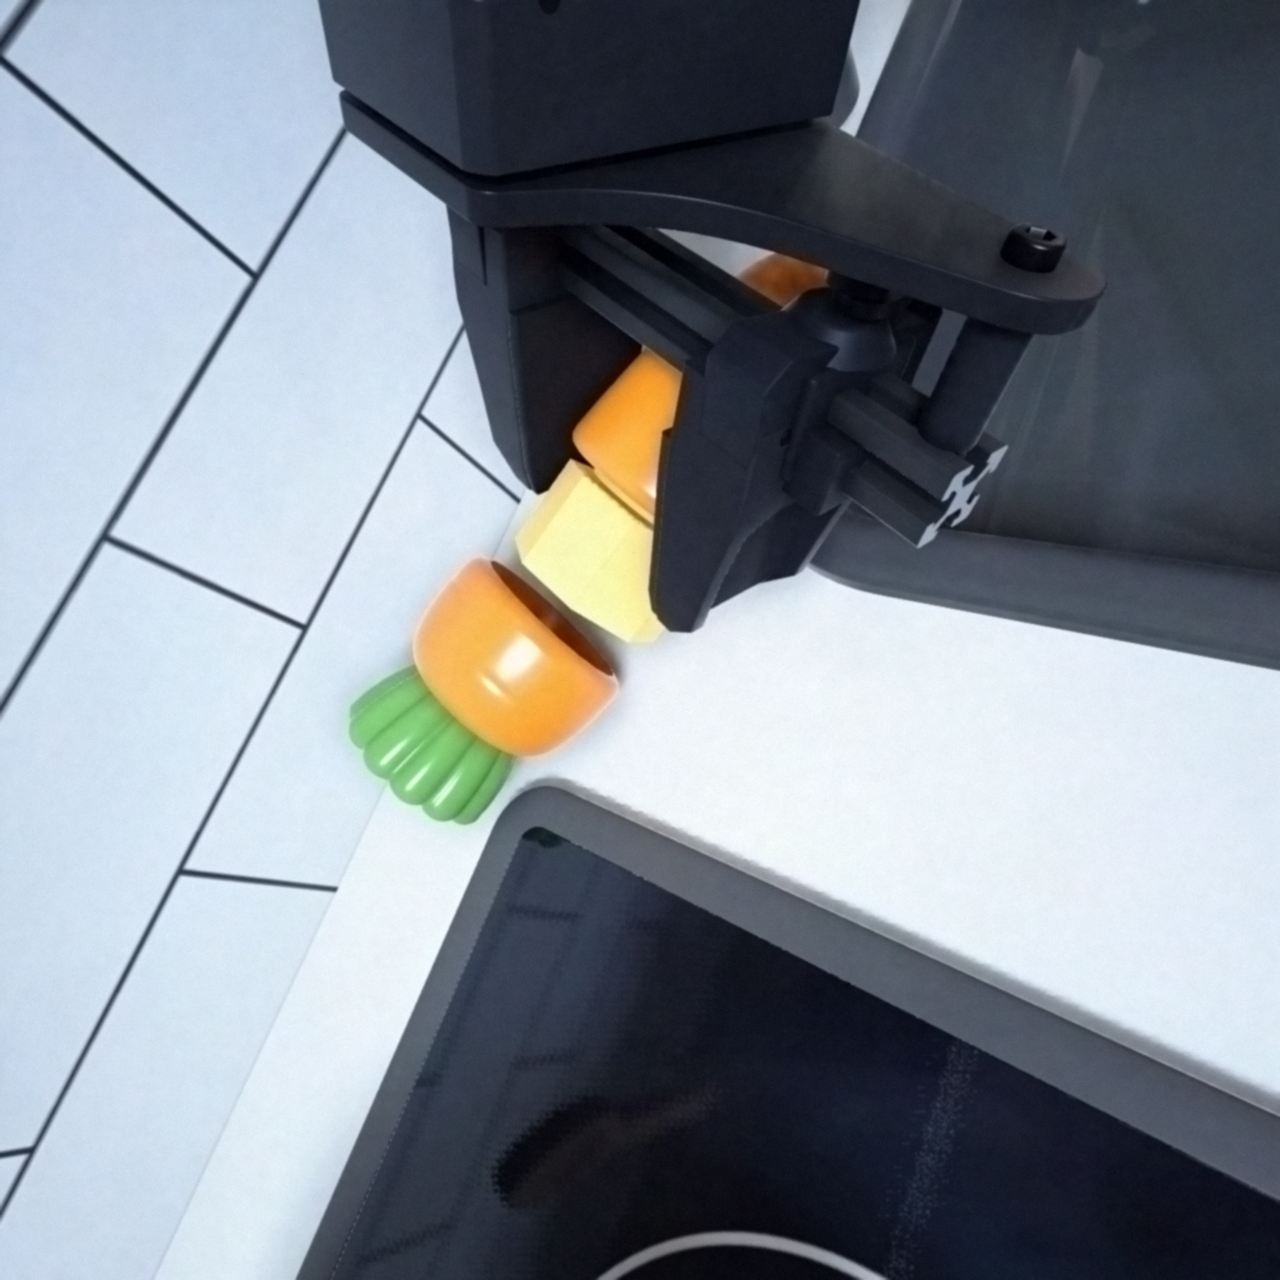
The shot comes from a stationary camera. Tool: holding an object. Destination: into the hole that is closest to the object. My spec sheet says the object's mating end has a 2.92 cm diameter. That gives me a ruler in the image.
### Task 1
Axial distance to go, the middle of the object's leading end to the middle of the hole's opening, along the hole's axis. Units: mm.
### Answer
7.8 mm

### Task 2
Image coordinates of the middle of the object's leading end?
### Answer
[584, 590]

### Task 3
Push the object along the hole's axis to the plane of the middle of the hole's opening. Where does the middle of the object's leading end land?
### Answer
[555, 621]

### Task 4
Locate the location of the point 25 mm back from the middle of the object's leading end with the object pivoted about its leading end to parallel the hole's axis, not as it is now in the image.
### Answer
[679, 491]

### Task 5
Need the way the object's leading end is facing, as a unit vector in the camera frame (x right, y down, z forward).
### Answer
[-0.60, 0.76, 0.24]

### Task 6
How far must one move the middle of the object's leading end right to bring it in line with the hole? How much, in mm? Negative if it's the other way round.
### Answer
-0.6

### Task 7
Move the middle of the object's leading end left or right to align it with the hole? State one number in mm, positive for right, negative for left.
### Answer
-0.6

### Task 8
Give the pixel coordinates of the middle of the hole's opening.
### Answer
[553, 618]

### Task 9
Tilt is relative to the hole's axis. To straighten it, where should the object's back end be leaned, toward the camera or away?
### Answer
It should be leaned away from the camera.

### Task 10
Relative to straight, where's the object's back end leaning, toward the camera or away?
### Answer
It's leaning toward the camera.

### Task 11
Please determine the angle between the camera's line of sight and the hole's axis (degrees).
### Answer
83
